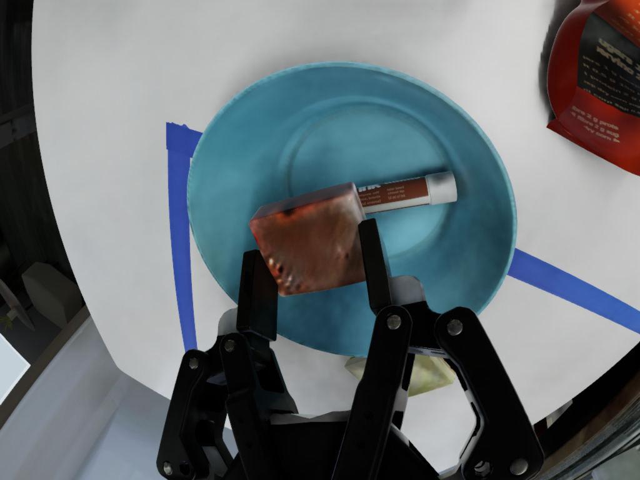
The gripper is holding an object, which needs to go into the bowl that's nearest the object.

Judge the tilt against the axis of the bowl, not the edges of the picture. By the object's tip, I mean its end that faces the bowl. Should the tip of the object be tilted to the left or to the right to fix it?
The tip should be tilted to the right.

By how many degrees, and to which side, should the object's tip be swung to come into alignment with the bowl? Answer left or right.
5.9 degrees, right

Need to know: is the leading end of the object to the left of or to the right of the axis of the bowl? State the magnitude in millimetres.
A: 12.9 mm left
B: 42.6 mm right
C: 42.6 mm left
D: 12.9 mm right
A

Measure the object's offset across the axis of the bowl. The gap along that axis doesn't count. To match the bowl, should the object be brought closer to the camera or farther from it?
Farther

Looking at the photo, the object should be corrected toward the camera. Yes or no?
No
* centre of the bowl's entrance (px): (338, 250)
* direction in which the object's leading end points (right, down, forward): [0.15, -0.56, 0.81]
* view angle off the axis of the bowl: 37.0°

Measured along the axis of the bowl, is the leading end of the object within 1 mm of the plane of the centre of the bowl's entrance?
no
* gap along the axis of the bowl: 6.3 mm
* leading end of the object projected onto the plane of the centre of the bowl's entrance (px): (319, 227)
